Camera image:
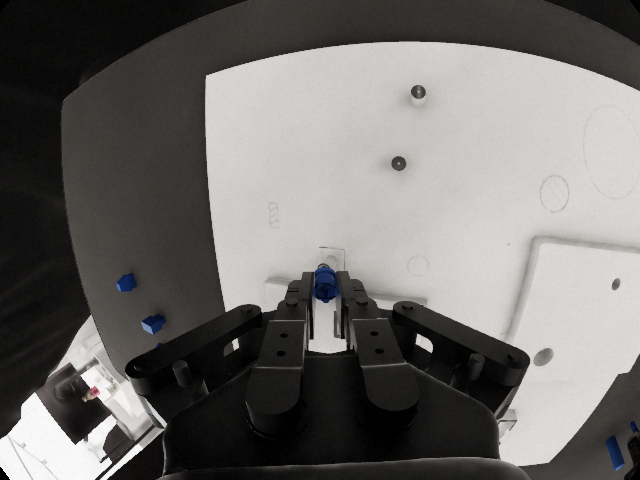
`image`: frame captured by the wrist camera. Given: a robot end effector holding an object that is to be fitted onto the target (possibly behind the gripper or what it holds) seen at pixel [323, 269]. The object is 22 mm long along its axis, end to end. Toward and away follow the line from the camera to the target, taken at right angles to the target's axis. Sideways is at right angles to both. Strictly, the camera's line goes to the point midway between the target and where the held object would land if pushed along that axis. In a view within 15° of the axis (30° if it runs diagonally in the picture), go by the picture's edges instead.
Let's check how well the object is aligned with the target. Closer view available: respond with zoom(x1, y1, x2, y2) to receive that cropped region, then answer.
zoom(280, 230, 380, 330)
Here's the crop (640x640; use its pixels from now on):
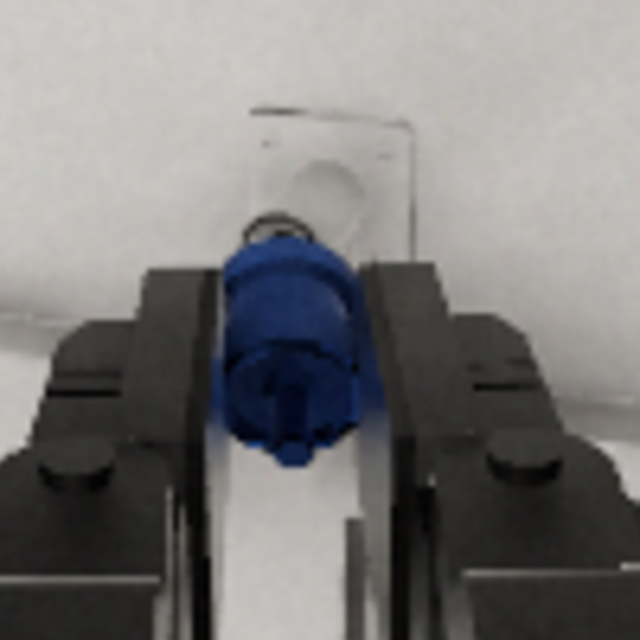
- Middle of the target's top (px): (279, 255)
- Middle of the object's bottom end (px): (285, 297)
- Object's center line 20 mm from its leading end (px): (290, 437)
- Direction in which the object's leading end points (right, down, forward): [-0.01, -0.48, 0.88]
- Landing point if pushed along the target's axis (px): (299, 280)
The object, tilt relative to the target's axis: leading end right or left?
Left
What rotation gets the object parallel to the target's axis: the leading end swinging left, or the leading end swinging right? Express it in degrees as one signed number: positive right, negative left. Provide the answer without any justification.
23
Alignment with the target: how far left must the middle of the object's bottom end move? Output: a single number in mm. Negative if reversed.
3.0
